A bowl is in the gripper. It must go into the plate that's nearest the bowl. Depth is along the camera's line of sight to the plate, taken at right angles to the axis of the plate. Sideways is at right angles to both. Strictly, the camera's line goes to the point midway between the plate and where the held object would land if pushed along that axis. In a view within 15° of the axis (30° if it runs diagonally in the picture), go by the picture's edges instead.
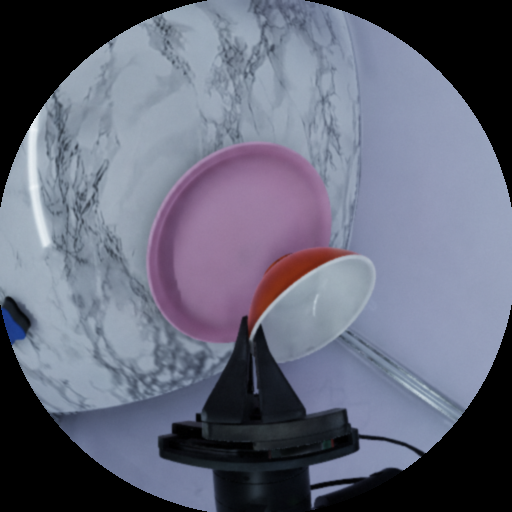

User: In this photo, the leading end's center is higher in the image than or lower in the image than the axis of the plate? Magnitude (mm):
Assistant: 2.4 mm lower
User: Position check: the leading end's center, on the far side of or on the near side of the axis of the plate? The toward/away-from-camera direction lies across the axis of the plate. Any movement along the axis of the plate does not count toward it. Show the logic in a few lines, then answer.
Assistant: Leading end at (289, 279), plate at (266, 260)
Gap along the axis ≈ 11.2 mm
Pushed straight in, it lands at (281, 273)
Its miss has a component of 20.0 px to the far side
Scale that way ≈ 0.68 px/mm
Offset = 20.0 / 0.68 = 29.4 mm
So: Far side
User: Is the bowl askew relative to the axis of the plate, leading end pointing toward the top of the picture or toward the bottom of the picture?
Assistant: Up
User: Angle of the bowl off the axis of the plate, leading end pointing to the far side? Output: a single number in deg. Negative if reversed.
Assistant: 8
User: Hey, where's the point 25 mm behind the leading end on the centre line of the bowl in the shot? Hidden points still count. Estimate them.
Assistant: (302, 295)
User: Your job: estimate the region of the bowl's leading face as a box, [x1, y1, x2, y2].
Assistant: [260, 252, 314, 301]
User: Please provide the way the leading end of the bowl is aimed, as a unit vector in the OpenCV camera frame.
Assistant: [-0.33, -0.50, 0.80]
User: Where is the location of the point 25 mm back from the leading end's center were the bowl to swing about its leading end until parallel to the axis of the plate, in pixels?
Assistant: (308, 291)
